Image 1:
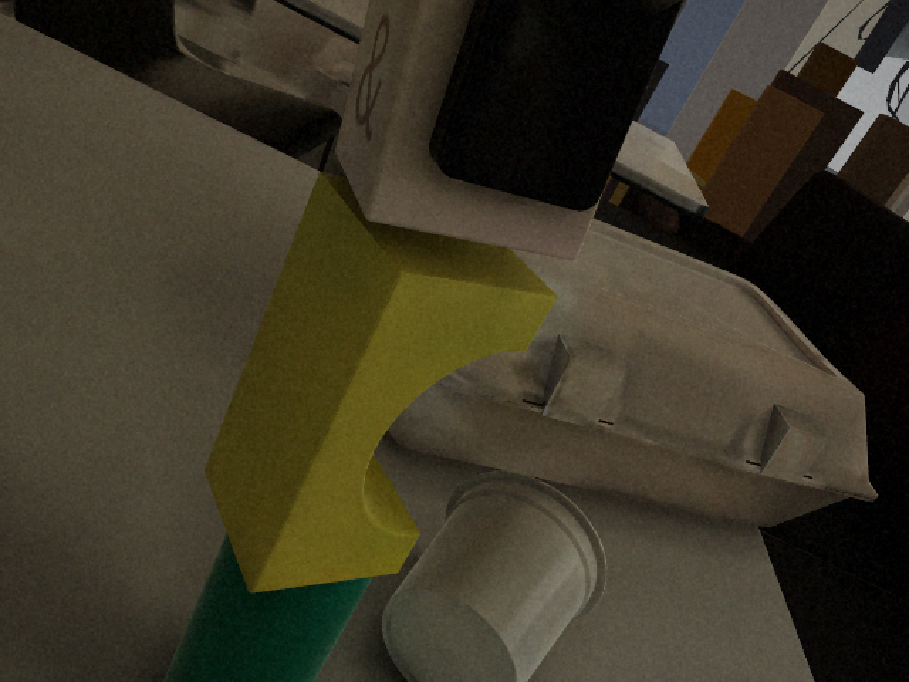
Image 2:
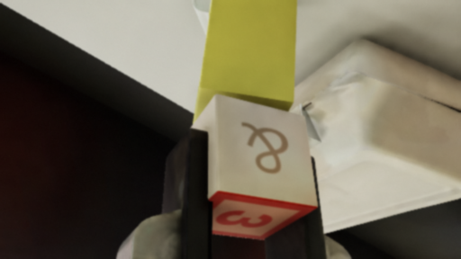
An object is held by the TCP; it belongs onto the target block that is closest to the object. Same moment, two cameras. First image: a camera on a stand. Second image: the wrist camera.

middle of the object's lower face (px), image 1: (447, 204)
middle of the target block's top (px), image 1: (438, 233)
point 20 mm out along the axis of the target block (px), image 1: (498, 107)
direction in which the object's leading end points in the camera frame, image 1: [-0.28, 0.87, 0.41]
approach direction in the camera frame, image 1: [-0.42, 0.80, 0.42]
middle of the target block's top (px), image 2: (239, 117)
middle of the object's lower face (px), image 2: (239, 129)
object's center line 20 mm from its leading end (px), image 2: (242, 186)
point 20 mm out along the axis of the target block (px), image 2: (233, 175)
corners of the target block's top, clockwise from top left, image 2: (198, 87), (295, 102), (272, 141), (191, 129)
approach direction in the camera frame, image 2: [0.09, -0.89, 0.45]
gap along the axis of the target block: 4.4 mm
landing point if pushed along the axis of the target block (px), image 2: (240, 116)
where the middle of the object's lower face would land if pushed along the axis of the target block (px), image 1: (435, 231)
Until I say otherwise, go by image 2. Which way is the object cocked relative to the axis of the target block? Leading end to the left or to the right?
left
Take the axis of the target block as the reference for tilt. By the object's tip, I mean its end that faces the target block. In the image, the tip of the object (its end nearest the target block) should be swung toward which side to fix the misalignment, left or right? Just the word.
right
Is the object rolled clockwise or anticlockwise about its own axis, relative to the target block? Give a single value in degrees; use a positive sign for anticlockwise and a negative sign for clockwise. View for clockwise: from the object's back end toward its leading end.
-17
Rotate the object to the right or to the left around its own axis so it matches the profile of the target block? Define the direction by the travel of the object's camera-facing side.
left
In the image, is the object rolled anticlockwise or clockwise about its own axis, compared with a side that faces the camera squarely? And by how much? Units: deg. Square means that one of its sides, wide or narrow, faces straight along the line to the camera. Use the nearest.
28 degrees clockwise
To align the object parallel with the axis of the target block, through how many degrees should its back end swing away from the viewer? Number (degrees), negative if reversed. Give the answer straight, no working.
5
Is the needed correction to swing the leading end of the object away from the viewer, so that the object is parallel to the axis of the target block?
no
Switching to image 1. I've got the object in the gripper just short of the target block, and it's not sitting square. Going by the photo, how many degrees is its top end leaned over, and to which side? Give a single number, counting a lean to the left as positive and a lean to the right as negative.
9°
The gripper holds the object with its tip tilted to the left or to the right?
The tip is tilted to the right.
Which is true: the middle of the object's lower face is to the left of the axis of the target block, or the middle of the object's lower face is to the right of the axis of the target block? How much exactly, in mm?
0.6 mm left
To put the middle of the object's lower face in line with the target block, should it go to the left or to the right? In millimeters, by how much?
0.6 mm right
